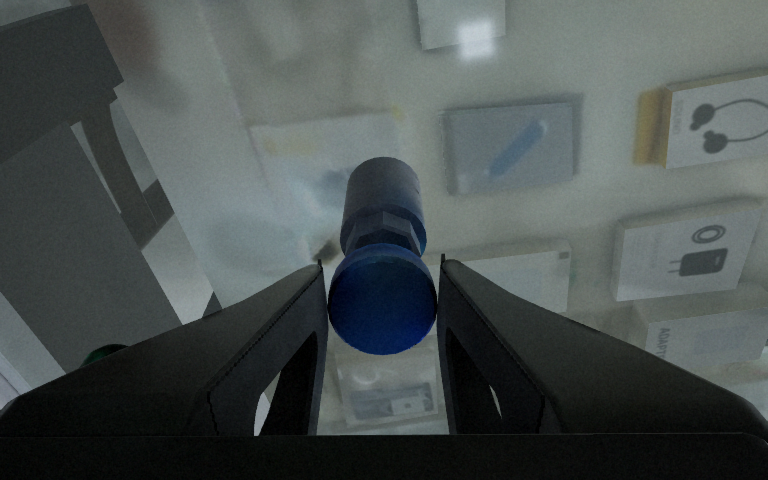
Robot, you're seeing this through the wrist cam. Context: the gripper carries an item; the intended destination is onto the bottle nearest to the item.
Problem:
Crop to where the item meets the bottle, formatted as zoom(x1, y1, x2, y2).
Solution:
zoom(280, 190, 450, 360)
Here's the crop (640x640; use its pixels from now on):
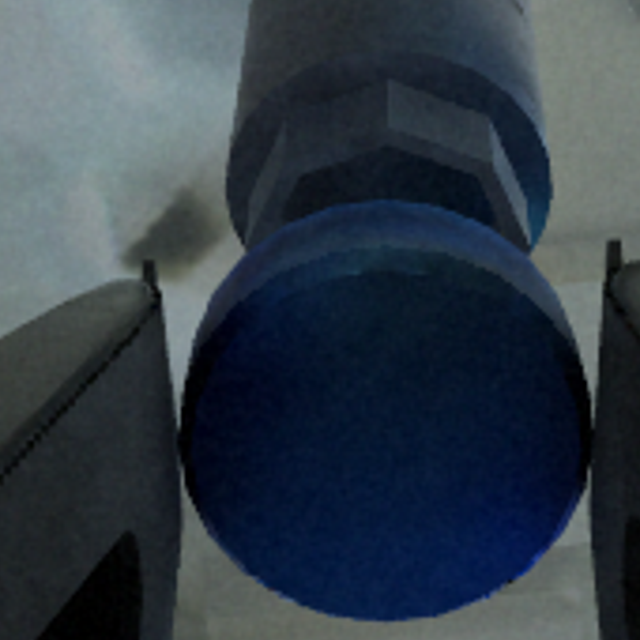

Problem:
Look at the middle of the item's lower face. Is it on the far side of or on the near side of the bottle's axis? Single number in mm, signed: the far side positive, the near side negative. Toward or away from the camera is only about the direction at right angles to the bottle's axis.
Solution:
0

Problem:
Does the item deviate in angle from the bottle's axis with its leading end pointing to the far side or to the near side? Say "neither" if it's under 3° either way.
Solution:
far side

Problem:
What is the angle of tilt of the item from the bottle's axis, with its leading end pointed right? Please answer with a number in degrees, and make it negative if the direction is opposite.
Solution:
-1

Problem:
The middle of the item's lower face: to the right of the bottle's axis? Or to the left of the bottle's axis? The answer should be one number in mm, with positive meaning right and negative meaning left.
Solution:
0

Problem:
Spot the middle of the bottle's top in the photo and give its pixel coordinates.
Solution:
(388, 248)

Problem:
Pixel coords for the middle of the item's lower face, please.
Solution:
(384, 384)

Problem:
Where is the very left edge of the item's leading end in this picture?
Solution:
(188, 383)

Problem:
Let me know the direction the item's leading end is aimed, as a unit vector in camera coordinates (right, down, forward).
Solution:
[-0.02, -0.33, 0.95]

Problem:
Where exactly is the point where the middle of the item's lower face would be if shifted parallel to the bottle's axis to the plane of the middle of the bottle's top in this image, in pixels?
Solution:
(386, 249)
